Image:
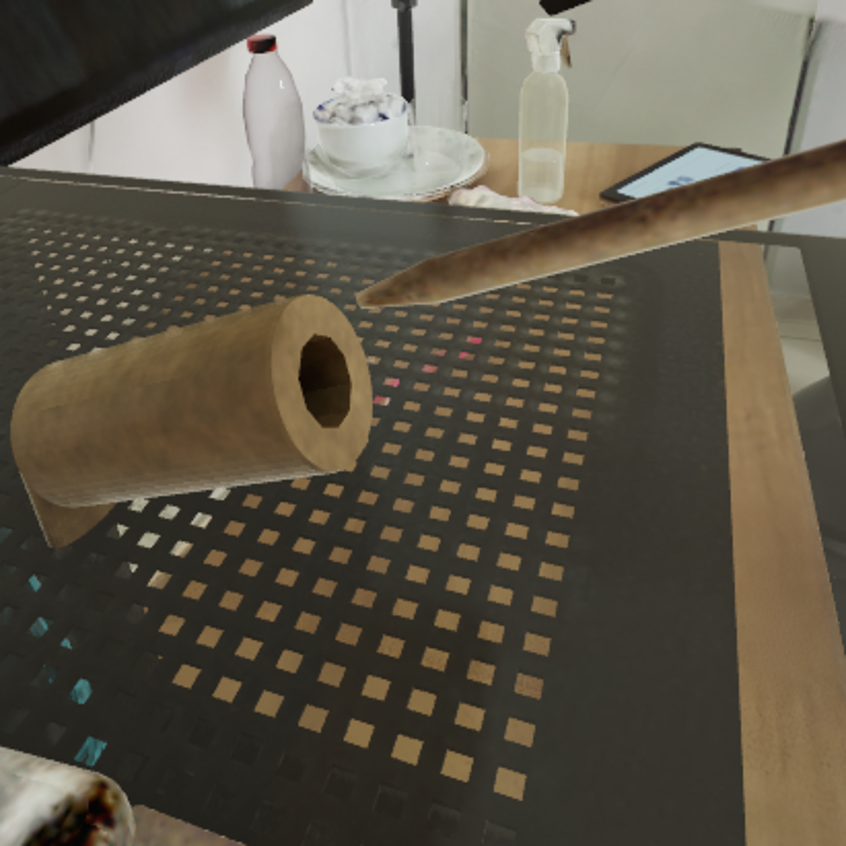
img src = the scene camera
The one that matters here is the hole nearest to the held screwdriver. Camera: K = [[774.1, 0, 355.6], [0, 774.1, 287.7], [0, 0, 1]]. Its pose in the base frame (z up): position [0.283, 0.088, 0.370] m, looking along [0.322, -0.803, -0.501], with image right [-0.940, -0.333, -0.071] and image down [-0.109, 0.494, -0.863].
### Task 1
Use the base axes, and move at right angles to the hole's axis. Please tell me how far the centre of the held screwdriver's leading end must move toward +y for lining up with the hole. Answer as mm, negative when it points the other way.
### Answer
0
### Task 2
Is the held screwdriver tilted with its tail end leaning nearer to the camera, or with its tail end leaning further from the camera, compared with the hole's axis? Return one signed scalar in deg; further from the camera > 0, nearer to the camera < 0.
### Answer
-1
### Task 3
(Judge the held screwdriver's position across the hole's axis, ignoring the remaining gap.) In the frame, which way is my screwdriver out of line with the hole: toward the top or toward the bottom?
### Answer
top
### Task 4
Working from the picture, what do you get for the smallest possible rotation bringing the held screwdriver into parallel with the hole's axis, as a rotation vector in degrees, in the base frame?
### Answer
[0, 0, 1]
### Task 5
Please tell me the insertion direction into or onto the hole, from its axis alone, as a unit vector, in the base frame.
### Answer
[0.92, 0.00, -0.38]
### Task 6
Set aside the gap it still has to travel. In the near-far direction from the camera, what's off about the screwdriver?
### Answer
It's too near the camera.
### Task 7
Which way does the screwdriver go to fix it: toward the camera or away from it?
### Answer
Away from the camera, 4 mm.
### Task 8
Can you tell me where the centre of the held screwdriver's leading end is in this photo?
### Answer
(360, 300)
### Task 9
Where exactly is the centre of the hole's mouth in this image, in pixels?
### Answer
(326, 380)
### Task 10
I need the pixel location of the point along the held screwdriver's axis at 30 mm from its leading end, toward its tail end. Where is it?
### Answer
(686, 214)
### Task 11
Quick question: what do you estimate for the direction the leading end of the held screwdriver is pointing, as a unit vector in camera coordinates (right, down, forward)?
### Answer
[-0.84, 0.23, 0.50]
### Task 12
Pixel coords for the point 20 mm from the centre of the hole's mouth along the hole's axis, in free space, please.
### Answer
(503, 344)
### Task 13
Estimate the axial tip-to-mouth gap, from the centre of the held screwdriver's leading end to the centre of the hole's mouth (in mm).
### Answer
9 mm
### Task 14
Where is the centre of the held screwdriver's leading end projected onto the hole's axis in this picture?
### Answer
(396, 366)
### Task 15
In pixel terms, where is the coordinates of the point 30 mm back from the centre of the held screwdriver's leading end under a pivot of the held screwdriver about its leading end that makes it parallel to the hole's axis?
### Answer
(687, 215)
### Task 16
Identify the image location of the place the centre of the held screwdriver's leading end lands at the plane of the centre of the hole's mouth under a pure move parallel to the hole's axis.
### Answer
(289, 318)
